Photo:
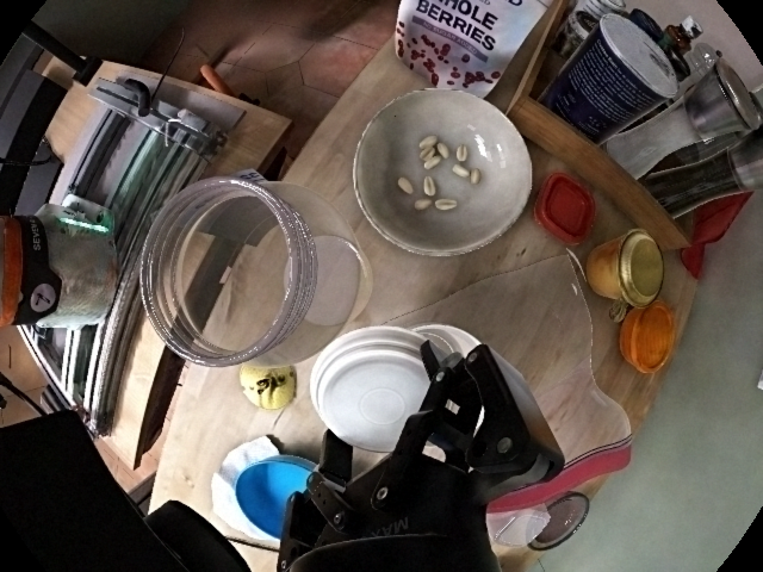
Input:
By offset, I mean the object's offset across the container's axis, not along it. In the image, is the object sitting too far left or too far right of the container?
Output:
Left
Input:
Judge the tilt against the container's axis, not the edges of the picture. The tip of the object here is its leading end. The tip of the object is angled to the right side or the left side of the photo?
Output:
It is angled to the right side.
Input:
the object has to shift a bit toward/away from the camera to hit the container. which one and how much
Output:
away, 9 mm
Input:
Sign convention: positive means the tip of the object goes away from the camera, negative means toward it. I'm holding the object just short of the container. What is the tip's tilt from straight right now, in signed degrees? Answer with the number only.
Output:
-12
